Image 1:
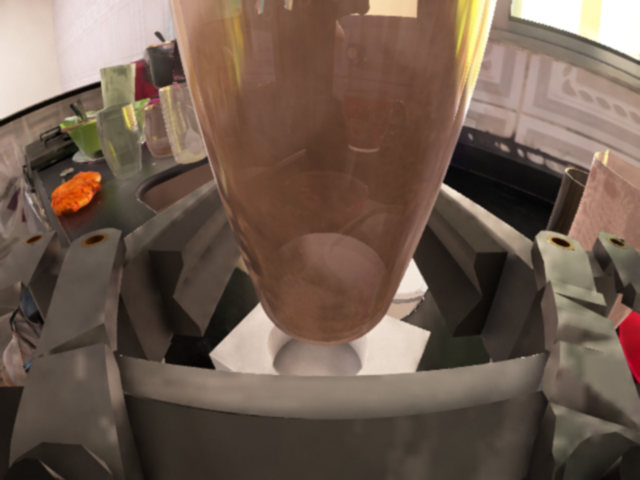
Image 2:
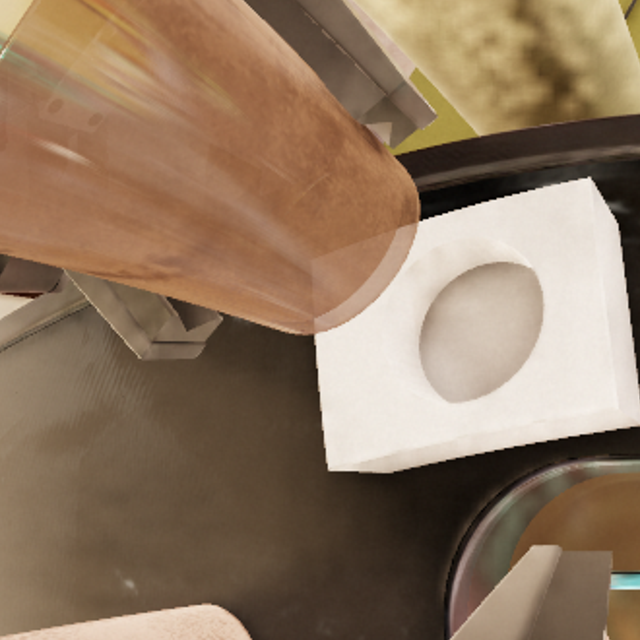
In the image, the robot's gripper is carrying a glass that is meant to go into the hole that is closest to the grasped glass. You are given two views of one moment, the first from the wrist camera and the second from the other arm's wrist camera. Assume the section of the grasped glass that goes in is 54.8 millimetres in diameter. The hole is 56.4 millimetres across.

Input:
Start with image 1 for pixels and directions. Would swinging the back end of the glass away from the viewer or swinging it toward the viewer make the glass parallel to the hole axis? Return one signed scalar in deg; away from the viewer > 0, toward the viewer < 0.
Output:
9
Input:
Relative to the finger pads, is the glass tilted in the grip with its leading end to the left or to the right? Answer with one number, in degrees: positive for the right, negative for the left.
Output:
0
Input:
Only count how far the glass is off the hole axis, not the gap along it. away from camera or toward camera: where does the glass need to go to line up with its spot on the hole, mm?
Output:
away from camera, 13 mm
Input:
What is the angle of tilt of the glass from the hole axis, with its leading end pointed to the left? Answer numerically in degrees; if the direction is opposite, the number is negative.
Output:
-1
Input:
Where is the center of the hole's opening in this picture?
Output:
[317, 343]
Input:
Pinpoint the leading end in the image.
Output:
[325, 288]
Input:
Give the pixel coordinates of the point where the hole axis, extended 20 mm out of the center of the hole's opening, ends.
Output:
[318, 322]
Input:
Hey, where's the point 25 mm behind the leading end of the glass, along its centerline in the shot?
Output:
[326, 244]
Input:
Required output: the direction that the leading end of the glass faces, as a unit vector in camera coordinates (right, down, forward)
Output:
[0.00, 0.70, 0.72]
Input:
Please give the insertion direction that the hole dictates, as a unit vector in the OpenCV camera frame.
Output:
[-0.02, 0.80, 0.59]
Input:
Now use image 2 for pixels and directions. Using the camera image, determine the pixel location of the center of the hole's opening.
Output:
[459, 318]
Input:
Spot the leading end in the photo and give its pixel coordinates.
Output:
[337, 245]
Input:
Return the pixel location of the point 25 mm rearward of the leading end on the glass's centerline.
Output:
[276, 206]
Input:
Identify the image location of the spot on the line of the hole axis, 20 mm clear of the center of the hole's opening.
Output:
[432, 303]
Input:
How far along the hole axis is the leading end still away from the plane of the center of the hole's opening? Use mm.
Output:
58 mm
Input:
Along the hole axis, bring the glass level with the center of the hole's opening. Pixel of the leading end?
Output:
[432, 296]
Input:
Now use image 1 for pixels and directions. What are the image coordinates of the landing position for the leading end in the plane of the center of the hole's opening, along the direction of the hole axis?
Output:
[322, 363]
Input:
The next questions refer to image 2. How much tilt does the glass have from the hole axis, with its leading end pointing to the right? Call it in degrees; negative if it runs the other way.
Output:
5
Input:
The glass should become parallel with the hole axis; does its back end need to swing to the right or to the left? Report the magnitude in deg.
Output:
5° right
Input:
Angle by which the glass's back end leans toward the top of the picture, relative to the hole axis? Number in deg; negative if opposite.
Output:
8
